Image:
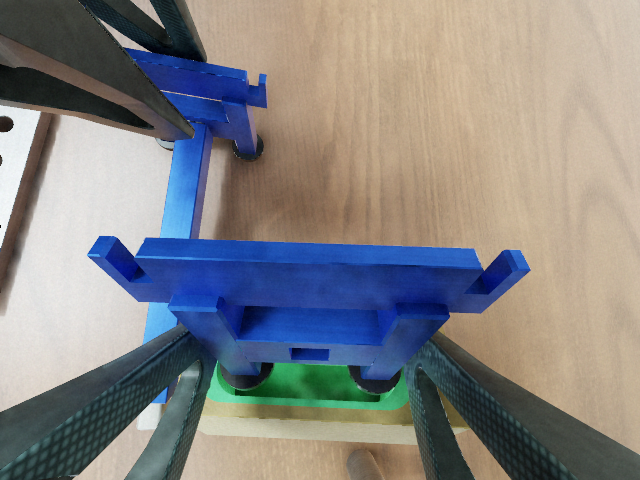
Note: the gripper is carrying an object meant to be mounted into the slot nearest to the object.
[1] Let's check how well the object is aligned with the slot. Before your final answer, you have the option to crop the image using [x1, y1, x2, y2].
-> [130, 130, 480, 480]
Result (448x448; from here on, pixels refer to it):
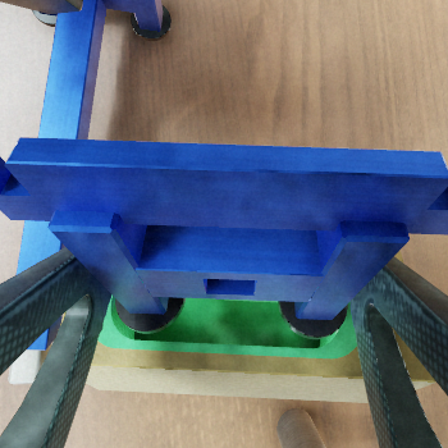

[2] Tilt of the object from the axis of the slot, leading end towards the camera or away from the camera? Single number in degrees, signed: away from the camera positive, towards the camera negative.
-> 3

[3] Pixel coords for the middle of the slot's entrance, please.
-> (226, 302)

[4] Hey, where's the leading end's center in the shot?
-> (231, 299)

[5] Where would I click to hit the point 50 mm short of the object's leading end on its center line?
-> (230, 237)

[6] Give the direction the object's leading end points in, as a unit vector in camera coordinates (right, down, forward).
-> [-0.02, 0.62, 0.78]

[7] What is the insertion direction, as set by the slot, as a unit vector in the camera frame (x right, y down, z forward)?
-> [-0.02, 0.67, 0.75]

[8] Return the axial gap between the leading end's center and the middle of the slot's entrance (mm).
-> 4 mm

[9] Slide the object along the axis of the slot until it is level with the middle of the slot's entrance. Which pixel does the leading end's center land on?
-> (231, 302)
